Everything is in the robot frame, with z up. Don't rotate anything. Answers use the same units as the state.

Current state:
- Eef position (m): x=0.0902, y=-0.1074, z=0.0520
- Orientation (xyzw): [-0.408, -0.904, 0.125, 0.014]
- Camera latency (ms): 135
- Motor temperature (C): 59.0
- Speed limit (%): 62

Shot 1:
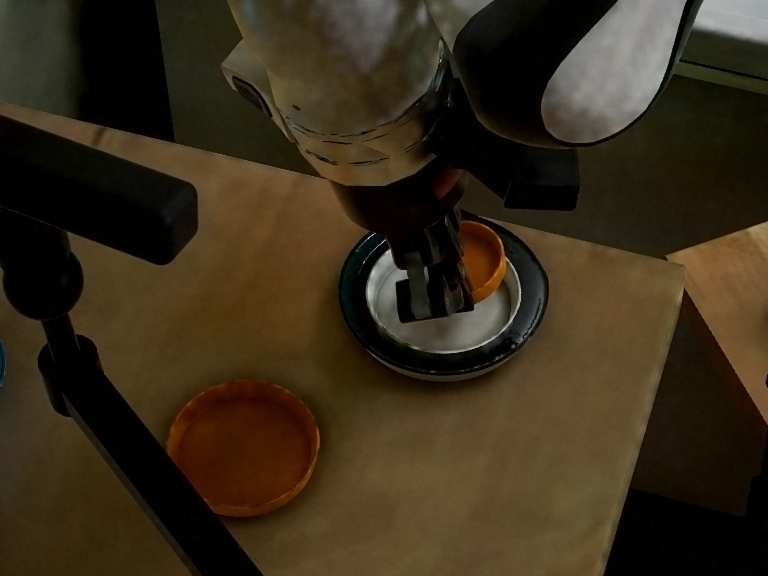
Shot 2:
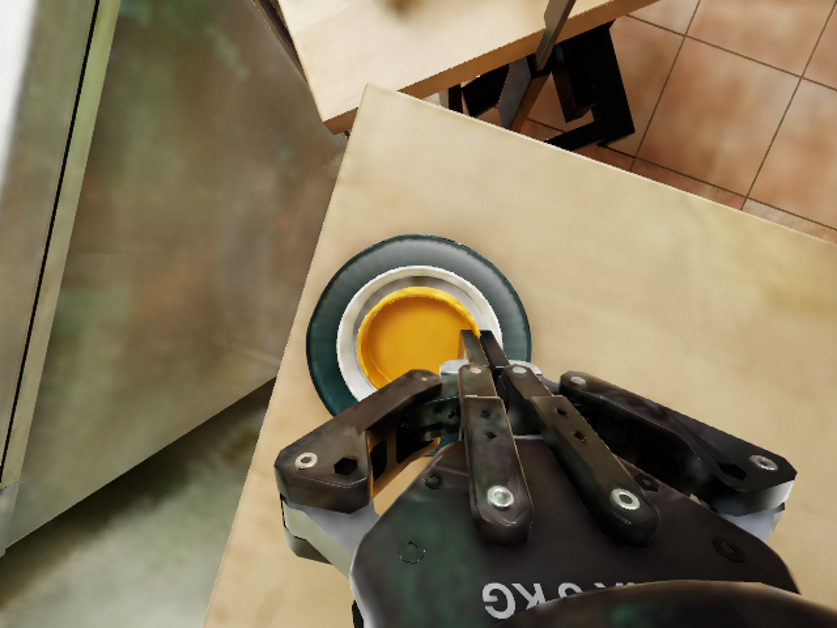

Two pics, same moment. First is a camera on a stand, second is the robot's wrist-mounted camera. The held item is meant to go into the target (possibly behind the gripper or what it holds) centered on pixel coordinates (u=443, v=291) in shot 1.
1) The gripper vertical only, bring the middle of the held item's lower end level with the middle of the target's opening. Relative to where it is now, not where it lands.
x=0.0000, y=0.0000, z=-0.0230

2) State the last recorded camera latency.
135 ms

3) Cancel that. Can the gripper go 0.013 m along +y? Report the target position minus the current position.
x=0.0000, y=0.0130, z=0.0000
